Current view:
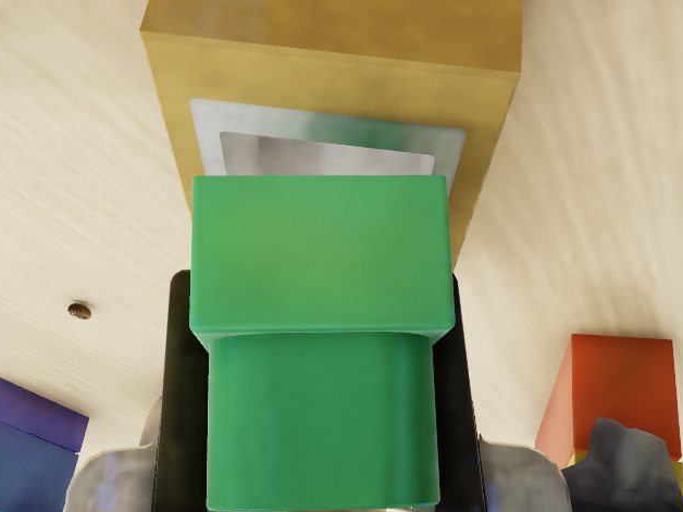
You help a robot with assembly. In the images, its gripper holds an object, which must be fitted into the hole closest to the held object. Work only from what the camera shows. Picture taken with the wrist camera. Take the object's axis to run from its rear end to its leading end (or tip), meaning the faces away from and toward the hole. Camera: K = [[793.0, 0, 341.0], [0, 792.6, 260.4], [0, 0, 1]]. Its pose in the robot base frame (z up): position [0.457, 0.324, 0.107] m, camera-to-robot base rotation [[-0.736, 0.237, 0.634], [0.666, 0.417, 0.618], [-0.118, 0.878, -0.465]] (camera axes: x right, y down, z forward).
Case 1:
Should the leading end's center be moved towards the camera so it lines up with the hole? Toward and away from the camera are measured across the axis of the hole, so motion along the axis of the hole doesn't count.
No
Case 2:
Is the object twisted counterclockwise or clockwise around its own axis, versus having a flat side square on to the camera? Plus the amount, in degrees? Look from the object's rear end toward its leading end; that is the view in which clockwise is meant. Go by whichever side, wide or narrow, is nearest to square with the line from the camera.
2° clockwise
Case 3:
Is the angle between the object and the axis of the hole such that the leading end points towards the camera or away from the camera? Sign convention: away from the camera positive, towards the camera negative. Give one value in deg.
-13
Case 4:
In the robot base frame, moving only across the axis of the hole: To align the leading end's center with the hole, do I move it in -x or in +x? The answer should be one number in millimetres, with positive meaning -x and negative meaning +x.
-13.3
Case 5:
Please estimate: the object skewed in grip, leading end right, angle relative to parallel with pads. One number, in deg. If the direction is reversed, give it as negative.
0
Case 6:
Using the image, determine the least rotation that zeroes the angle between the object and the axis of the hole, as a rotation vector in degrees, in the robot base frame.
[15, -3, 0]
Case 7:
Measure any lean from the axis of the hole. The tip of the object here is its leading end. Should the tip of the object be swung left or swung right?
It should be swung right.
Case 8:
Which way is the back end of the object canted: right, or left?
It's canted right.
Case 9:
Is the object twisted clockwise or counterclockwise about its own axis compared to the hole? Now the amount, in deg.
2° clockwise
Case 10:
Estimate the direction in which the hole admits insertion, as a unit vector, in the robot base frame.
[0.00, 0.00, -1.00]
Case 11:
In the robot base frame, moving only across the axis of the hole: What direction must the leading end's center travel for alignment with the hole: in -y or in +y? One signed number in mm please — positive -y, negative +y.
-14.3
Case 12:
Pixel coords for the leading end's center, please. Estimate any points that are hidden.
(314, 244)
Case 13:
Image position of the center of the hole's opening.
(324, 246)
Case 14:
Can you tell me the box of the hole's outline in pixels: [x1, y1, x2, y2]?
[218, 130, 435, 324]
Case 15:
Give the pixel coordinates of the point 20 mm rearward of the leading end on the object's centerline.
(317, 370)
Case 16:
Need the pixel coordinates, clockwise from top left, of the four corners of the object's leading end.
(191, 175), (447, 174), (389, 286), (232, 288)
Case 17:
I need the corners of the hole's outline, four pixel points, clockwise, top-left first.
(218, 130), (435, 155), (396, 324), (249, 306)
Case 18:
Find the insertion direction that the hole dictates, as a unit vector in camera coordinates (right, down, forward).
[0.12, -0.88, 0.46]
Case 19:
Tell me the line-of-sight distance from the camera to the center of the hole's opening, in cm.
14.9 cm
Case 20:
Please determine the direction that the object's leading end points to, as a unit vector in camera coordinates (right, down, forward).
[-0.02, -0.97, 0.25]
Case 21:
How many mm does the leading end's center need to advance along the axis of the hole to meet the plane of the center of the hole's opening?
10.6 mm
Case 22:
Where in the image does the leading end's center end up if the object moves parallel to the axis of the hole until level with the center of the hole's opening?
(323, 189)
